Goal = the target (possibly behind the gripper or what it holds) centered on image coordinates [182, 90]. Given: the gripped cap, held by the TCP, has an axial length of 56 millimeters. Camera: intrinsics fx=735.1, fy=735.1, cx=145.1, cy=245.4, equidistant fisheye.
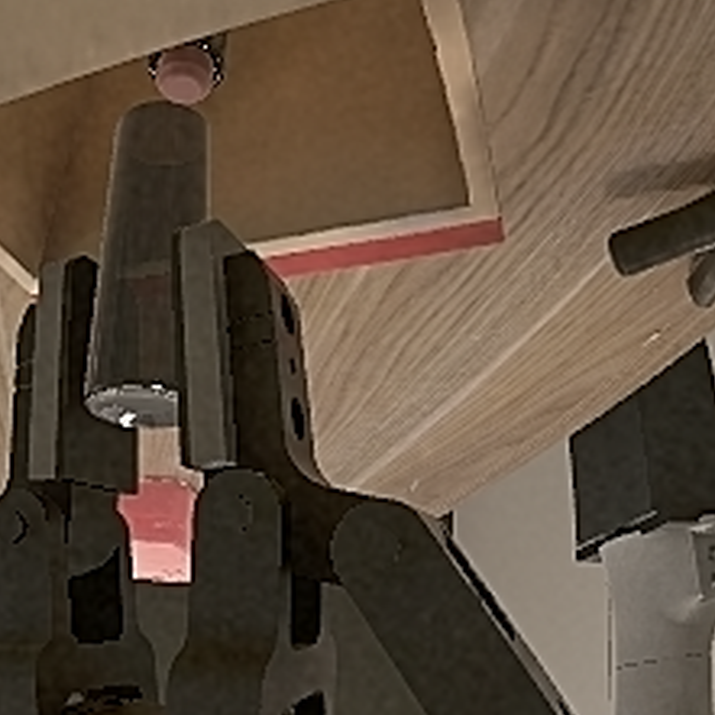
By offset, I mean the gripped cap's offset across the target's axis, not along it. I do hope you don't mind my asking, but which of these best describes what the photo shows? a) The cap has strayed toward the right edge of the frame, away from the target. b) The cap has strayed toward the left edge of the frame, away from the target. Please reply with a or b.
b
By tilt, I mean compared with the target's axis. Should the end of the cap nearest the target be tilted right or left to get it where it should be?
right
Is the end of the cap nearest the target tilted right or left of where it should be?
left
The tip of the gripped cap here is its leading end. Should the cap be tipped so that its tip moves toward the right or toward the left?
Its tip should move toward the right.
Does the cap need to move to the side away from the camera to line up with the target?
No
